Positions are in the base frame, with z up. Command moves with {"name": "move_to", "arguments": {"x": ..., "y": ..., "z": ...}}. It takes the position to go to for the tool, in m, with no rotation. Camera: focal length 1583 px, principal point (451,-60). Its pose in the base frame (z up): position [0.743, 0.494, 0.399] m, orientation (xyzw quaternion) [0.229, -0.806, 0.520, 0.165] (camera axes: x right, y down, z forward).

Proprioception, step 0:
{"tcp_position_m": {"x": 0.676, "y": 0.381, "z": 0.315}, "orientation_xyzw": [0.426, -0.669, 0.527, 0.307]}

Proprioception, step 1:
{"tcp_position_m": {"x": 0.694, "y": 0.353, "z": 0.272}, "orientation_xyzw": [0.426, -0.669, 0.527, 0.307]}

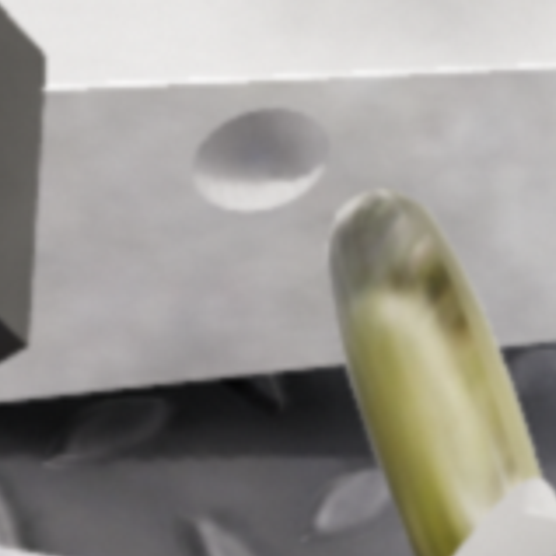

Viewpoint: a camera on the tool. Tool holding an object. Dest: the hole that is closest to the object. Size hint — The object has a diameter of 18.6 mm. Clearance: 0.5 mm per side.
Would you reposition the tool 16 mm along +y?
{"name": "move_to", "arguments": {"x": 0.694, "y": 0.369, "z": 0.272}}
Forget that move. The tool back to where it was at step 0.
{"name": "move_to", "arguments": {"x": 0.676, "y": 0.381, "z": 0.315}}
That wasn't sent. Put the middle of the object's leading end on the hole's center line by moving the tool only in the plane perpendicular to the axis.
{"name": "move_to", "arguments": {"x": 0.702, "y": 0.358, "z": 0.264}}
